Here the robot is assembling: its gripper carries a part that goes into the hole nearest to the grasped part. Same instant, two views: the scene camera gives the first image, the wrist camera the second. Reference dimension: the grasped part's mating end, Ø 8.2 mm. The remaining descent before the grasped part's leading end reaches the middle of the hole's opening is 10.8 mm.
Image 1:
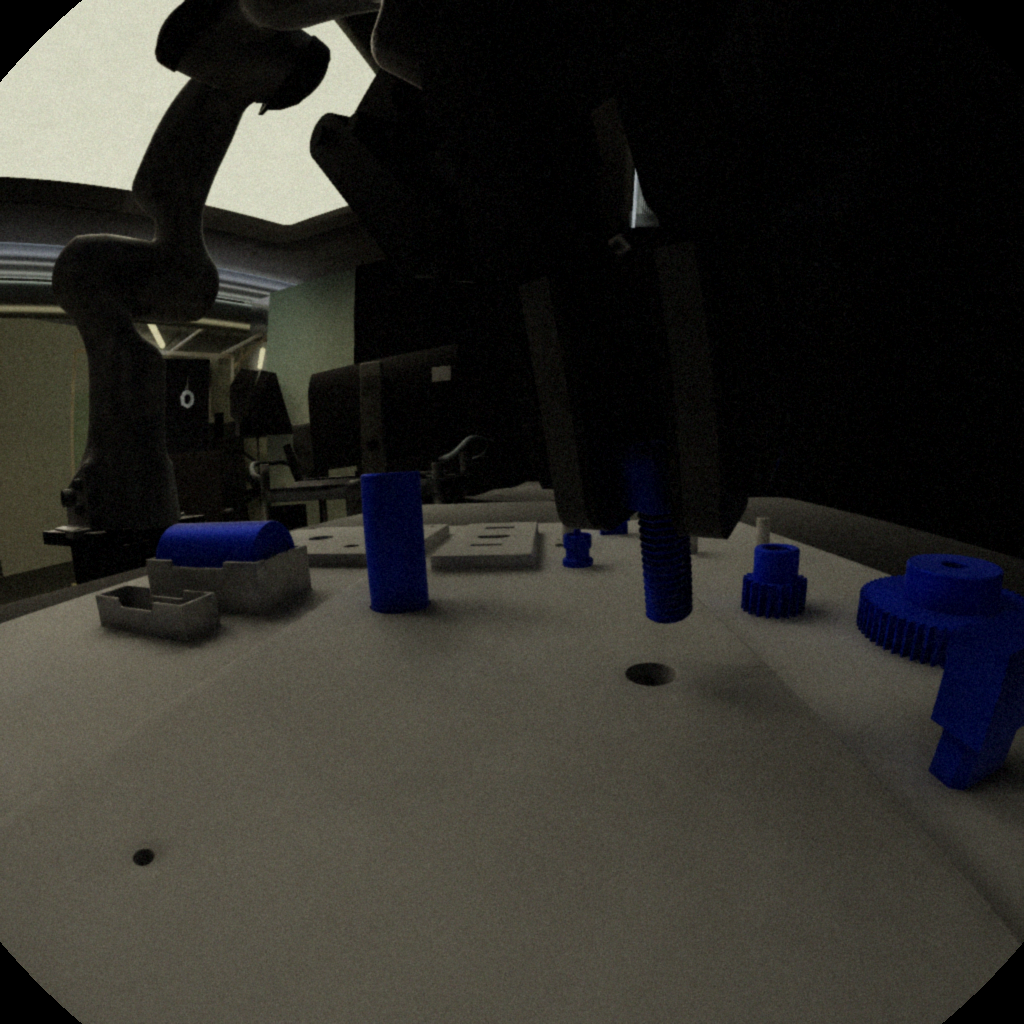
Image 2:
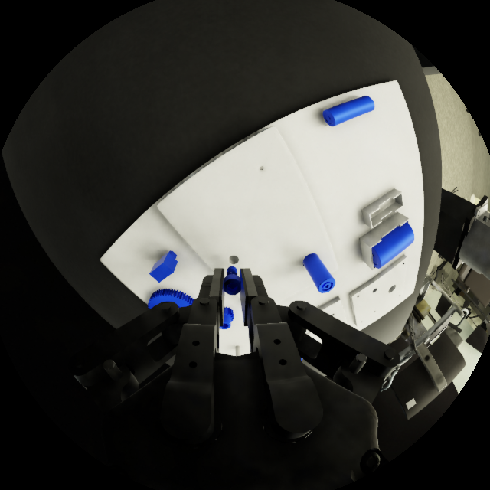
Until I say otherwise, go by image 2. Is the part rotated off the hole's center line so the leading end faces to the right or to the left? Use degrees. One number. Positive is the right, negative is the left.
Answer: 0

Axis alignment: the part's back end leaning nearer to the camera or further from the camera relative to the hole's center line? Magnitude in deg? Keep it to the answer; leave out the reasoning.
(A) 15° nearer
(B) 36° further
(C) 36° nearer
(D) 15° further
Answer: A

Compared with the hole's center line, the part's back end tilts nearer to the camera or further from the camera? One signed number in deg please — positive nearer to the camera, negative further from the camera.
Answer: 15

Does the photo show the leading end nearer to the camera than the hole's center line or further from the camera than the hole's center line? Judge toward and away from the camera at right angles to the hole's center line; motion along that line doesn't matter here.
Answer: Further

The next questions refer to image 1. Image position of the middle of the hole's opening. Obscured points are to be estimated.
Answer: (651, 673)

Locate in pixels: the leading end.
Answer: (669, 611)

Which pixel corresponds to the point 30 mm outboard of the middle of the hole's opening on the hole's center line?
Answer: (656, 501)

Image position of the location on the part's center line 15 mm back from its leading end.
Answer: (664, 530)

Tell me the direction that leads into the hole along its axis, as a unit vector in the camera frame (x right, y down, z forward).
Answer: [0.04, 0.99, 0.11]

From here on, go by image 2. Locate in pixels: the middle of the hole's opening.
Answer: (233, 260)

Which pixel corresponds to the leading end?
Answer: (231, 270)

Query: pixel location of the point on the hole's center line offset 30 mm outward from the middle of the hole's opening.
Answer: (234, 283)

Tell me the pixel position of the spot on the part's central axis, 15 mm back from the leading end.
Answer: (232, 278)

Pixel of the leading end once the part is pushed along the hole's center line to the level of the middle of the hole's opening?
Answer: (231, 263)

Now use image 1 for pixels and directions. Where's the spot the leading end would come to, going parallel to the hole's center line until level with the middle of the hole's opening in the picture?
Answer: (665, 667)
